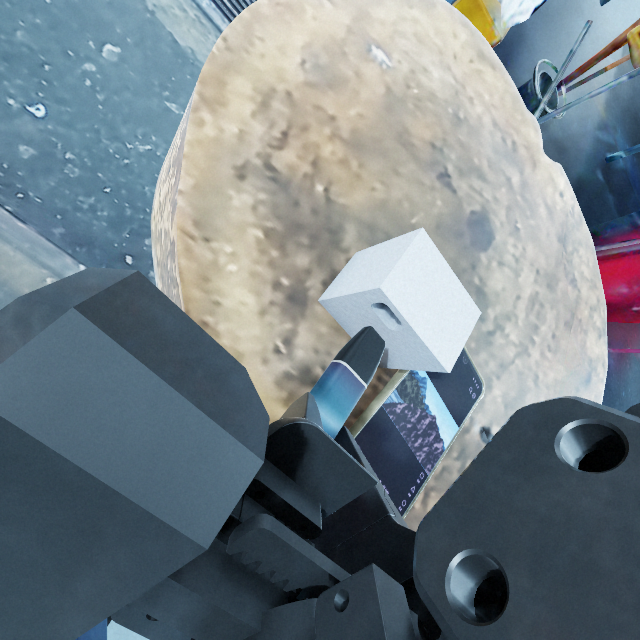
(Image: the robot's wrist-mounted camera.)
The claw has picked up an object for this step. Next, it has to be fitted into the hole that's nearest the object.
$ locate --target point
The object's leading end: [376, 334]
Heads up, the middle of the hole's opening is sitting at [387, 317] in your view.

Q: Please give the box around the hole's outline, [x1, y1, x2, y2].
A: [371, 302, 404, 330]
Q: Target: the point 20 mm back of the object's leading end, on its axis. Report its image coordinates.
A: [356, 363]
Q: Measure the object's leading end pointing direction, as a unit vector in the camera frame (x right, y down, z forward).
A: [0.56, -0.71, 0.42]
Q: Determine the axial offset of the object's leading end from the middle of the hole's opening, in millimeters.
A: 14.2
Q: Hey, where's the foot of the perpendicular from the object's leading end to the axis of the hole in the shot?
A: [374, 336]
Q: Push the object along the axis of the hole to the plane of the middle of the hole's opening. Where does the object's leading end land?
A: [389, 315]
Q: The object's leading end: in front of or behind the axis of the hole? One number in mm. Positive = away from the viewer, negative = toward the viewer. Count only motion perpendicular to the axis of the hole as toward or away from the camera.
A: -2.4
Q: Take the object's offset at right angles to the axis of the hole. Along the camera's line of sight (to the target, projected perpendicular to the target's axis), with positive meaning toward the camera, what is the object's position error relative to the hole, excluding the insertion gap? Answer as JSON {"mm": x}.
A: {"mm": 2.4}
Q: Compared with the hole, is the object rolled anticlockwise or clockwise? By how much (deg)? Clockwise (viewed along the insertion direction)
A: 0.6° anticlockwise
